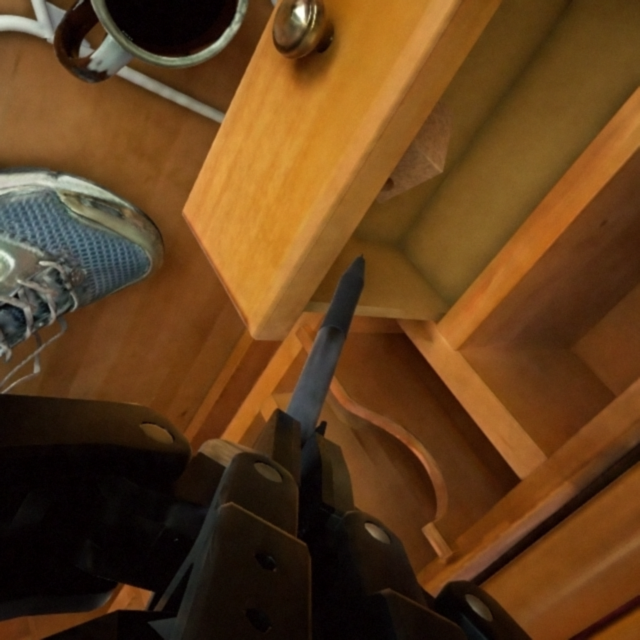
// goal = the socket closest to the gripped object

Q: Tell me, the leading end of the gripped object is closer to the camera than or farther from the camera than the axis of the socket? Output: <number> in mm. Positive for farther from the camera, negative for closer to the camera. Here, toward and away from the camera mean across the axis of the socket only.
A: 4

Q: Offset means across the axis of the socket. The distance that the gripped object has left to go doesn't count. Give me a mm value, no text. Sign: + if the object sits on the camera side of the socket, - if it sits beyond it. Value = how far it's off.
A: -4

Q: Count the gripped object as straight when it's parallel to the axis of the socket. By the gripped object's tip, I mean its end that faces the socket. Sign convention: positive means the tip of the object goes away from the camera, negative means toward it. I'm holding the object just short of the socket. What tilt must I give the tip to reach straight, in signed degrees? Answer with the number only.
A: -22

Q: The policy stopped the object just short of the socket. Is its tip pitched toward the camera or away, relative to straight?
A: Its tip is pitched away from the camera.
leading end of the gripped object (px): (362, 254)
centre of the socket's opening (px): (382, 183)
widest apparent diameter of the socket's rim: 24 px
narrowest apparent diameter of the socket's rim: 17 px
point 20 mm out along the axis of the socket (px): (371, 221)
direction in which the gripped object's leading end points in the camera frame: [0.23, -0.60, 0.76]
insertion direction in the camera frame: [0.25, -0.85, 0.46]
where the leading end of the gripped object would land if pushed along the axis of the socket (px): (379, 189)
